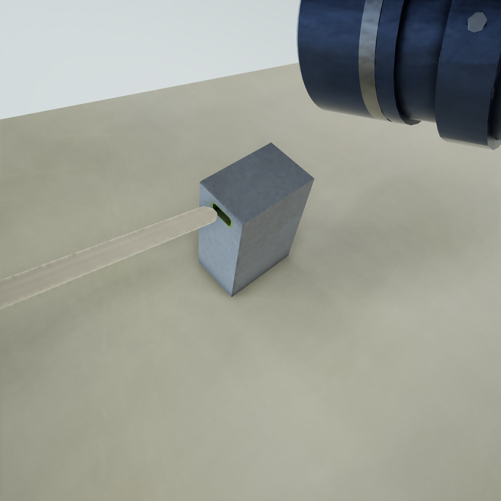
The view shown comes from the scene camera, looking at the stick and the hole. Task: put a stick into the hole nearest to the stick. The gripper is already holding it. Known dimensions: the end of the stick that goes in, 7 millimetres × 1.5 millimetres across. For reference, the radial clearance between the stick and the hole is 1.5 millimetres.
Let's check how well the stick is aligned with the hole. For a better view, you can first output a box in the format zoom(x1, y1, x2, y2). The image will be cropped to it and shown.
zoom(130, 170, 270, 310)
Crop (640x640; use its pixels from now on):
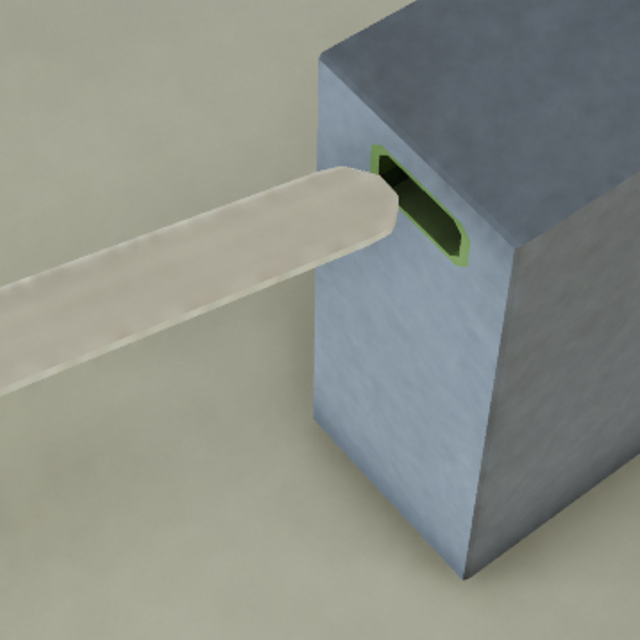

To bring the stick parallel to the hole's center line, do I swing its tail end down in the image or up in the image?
Down

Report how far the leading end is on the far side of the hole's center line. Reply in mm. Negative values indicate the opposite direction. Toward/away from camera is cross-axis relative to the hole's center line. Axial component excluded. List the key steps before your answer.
Leading end at (385,191), hole at (419,205)
Gap along the axis ≈ 4.3 mm
Pushed straight in, it lands at (429,165)
Its miss has a component of 29.7 px towards the camera
Scale that way ≈ 5.59 px/mm
Offset = 29.7 / 5.59 = 5.3 mm
Final answer: -5.3

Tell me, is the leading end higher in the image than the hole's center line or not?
Yes

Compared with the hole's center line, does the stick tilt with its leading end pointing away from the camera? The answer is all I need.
Yes

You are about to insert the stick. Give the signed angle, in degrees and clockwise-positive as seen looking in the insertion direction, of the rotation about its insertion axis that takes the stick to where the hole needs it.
-5°

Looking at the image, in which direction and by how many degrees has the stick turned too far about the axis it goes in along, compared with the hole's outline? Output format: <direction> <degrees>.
clockwise 5
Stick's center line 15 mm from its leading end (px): (231,251)
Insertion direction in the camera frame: [0.74, -0.51, 0.44]
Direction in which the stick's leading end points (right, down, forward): [0.67, -0.34, 0.66]
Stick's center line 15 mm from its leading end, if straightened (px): (224,289)
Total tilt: 17°
